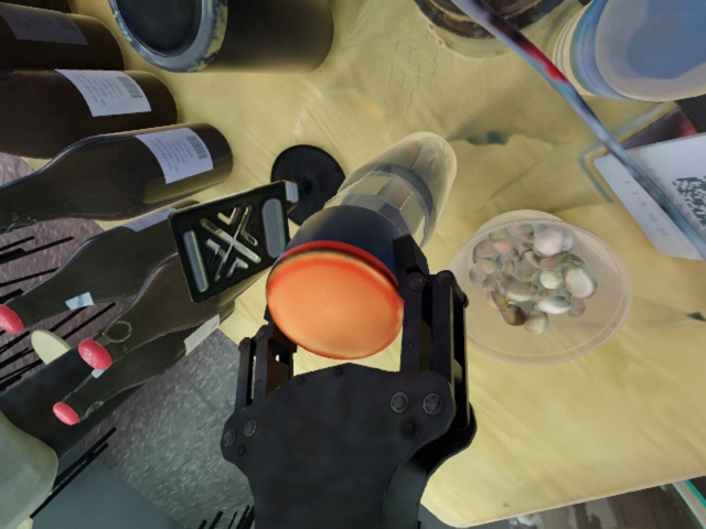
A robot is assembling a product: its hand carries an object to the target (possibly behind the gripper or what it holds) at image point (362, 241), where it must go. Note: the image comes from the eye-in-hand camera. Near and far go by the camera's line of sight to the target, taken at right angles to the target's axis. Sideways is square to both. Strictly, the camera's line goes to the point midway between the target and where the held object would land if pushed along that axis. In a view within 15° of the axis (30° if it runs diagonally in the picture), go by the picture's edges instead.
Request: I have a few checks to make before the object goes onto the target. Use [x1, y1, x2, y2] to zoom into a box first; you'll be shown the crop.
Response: [230, 130, 450, 350]
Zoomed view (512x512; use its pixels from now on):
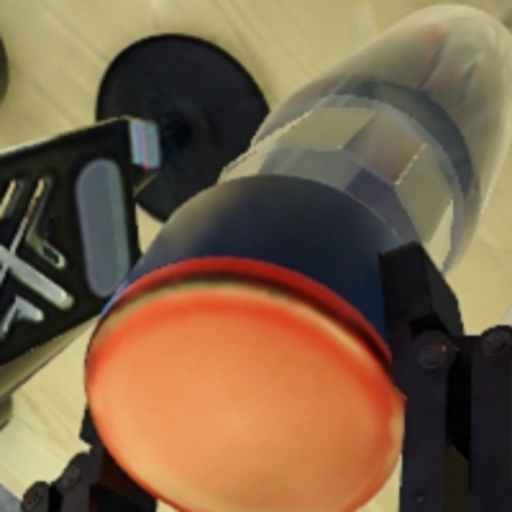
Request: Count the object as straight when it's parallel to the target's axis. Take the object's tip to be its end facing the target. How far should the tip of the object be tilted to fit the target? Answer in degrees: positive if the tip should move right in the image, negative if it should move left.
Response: +8°
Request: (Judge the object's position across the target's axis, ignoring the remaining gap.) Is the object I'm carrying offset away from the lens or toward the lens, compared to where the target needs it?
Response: It's offset away from the lens.
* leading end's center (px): (283, 305)
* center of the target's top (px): (309, 259)
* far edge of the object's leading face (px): (216, 391)
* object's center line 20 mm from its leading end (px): (263, 354)
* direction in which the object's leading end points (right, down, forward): [0.20, -0.51, 0.84]
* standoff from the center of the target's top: 11 mm
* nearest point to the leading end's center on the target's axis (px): (293, 280)
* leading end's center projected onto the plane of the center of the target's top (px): (299, 284)
